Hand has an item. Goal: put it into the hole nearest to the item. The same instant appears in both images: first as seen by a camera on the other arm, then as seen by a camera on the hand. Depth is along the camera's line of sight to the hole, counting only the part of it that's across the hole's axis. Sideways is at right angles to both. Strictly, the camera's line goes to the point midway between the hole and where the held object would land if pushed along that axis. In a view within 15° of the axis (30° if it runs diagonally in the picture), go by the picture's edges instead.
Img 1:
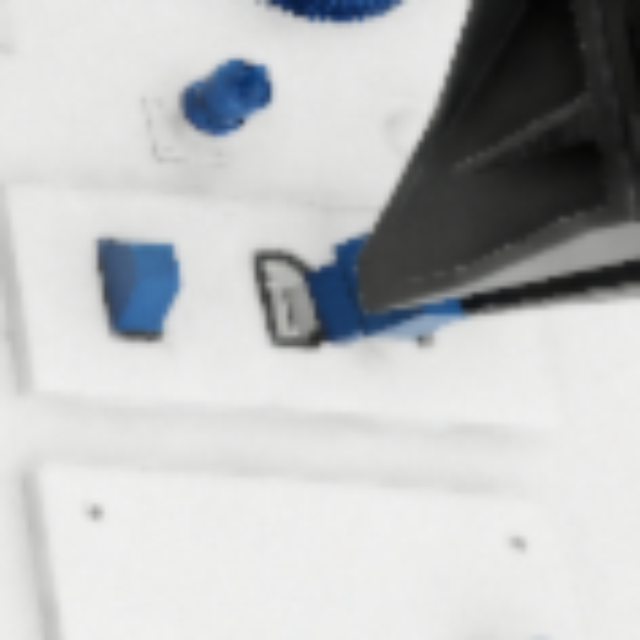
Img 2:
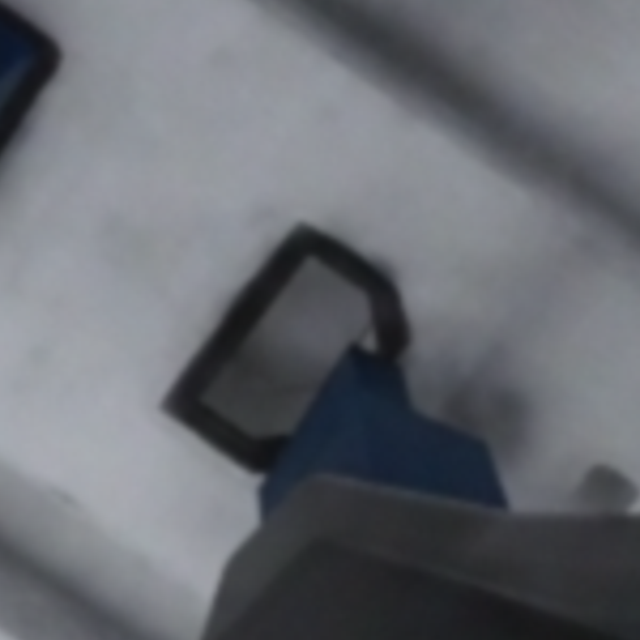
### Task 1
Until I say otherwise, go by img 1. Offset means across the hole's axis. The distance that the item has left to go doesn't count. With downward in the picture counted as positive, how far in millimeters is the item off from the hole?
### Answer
+5 mm
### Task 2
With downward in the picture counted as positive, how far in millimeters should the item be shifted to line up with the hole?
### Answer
-5 mm
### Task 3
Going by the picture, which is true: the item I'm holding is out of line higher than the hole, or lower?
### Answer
lower
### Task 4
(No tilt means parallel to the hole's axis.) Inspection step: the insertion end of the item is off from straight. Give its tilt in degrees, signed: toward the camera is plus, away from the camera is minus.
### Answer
13°
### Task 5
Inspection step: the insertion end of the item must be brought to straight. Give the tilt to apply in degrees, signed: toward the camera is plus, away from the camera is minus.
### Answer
-13°
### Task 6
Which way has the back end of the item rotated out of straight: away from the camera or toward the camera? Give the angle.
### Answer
Away from the camera, 13°
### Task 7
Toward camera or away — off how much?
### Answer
5 mm away from the camera.
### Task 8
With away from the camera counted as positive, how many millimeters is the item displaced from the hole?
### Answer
5 mm
